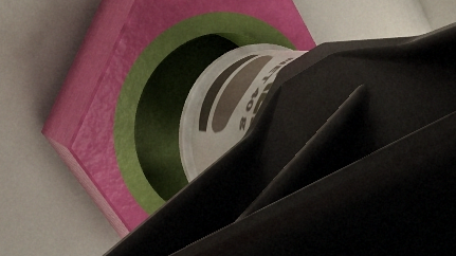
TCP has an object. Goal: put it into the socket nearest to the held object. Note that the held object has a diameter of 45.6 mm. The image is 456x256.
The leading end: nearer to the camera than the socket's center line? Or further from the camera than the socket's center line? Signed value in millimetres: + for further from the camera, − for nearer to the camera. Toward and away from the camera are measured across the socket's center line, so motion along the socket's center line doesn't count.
8.6
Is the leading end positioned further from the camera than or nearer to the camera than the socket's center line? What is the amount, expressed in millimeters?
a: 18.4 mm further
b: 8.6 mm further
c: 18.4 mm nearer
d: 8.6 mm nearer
b
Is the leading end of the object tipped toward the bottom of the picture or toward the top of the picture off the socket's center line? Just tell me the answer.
down
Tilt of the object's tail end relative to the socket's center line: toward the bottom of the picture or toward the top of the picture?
up
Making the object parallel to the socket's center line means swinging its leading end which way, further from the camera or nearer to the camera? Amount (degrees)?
0 degrees
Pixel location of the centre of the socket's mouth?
(224, 127)
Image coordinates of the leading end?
(261, 135)
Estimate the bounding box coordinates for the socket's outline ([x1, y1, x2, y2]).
[134, 32, 303, 218]
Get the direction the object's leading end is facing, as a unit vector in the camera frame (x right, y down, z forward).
[-0.50, -0.06, 0.87]
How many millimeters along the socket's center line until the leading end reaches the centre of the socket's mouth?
4.1 mm
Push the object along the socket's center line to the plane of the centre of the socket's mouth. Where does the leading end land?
(253, 133)
